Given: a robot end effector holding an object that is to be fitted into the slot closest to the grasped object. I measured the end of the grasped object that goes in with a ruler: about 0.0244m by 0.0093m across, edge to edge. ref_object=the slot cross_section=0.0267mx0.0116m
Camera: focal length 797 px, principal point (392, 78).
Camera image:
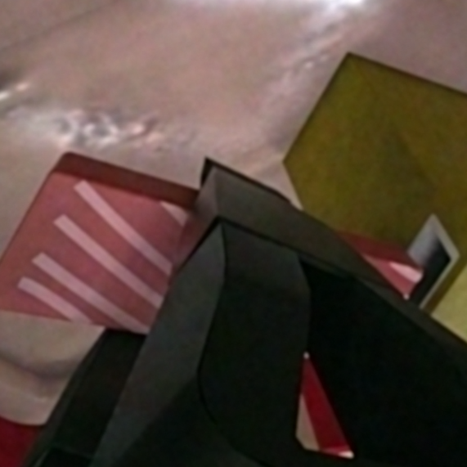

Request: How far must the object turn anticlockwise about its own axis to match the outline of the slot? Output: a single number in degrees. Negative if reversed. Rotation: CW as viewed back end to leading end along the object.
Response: -9

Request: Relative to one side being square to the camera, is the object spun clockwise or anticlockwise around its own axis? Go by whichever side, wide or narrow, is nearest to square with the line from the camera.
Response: Clockwise

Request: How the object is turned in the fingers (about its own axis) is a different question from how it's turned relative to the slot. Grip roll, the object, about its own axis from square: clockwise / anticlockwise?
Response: Anticlockwise

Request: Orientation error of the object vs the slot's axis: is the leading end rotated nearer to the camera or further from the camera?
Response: Further

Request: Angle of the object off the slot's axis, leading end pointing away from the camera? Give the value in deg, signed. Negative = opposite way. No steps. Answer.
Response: +8

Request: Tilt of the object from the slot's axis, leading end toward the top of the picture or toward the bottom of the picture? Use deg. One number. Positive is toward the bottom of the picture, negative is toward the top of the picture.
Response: +3

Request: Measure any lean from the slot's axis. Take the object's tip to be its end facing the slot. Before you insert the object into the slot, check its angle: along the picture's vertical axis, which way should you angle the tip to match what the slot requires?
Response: Up

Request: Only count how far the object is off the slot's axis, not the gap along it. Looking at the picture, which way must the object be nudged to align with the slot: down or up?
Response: Up

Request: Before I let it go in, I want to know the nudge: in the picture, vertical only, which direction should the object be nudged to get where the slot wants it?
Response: Up
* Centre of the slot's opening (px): (409, 286)
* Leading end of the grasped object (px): (385, 305)
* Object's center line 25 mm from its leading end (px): (293, 285)
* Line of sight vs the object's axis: 45 deg
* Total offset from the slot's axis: 5 mm
